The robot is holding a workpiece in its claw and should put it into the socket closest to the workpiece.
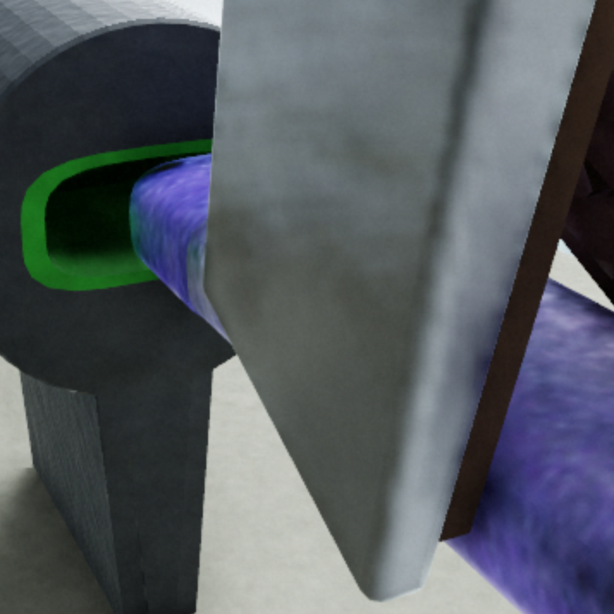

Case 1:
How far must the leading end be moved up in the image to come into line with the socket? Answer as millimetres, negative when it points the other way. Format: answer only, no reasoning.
-1.5
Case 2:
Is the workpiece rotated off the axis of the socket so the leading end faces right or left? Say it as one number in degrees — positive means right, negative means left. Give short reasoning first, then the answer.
Leading end at (219, 198)
50 mm back along its center line: (481, 380)
If it were straight, that would be at (483, 421)
The difference has a component of 1.5 px left
At about 12.66 px/mm, that's 1.5 / 12.66 = 0.1 mm
Its back end leans asin(0.1 / 50) = 0° that way
Final answer: 0
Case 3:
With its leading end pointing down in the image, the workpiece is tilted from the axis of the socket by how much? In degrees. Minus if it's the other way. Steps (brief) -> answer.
Leading end at (219, 198)
50 mm back along its center line: (481, 380)
If it were straight, that would be at (483, 421)
The difference has a component of 41.4 px up in the image
At about 12.99 px/mm, that's 41.4 / 12.99 = 3.2 mm
Its back end leans asin(3.2 / 50) = 4° that way, so its leading end points down in the image
Final answer: 4
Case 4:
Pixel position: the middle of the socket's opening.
(152, 213)
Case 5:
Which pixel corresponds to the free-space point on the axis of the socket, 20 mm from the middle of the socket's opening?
(226, 285)
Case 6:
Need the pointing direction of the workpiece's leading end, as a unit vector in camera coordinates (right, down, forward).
[-0.48, -0.16, 0.86]
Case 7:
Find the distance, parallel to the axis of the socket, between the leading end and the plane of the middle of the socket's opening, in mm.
3.1 mm
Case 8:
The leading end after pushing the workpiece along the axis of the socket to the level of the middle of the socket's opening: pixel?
(208, 189)
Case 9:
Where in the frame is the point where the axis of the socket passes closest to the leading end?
(163, 223)
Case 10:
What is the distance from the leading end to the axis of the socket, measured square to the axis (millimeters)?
6.2 mm
